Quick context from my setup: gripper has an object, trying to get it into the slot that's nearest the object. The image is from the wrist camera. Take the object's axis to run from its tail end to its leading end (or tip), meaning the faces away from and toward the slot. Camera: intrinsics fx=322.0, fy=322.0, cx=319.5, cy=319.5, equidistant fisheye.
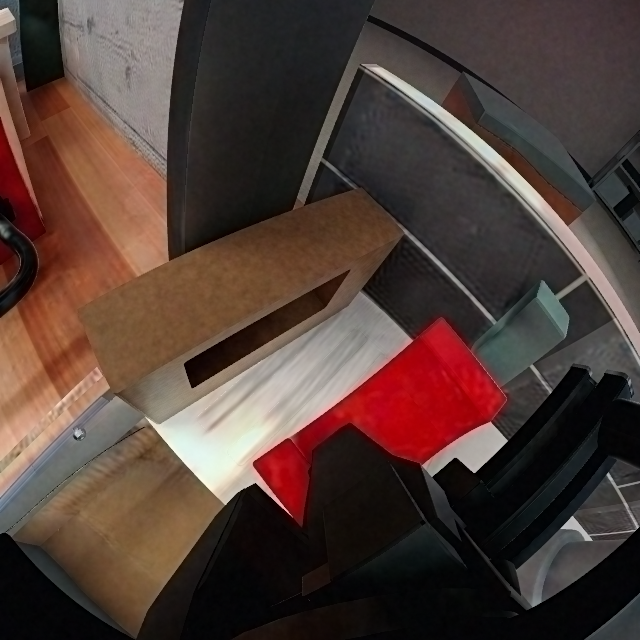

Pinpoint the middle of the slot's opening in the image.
(269, 329)
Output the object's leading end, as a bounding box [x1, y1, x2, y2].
[250, 315, 442, 463]
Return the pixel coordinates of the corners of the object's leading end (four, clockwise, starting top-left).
(250, 463), (442, 315), (403, 350), (255, 463)
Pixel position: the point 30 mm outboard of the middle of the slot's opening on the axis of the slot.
(325, 403)
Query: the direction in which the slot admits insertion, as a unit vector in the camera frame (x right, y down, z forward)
[-0.60, -0.78, 0.18]
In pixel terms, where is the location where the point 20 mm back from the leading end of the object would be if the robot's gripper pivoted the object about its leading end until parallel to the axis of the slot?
(391, 451)
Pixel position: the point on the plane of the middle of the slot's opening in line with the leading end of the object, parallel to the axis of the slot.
(279, 305)
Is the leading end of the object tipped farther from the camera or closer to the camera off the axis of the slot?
farther
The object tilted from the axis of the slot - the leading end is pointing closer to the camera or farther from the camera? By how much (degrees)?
farther, 4°
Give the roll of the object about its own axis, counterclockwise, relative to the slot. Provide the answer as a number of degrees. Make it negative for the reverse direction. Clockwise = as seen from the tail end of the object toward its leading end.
7
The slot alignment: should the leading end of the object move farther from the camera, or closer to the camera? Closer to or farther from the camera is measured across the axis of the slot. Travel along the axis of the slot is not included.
farther
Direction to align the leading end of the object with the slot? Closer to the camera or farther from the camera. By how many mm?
farther, 15.4 mm
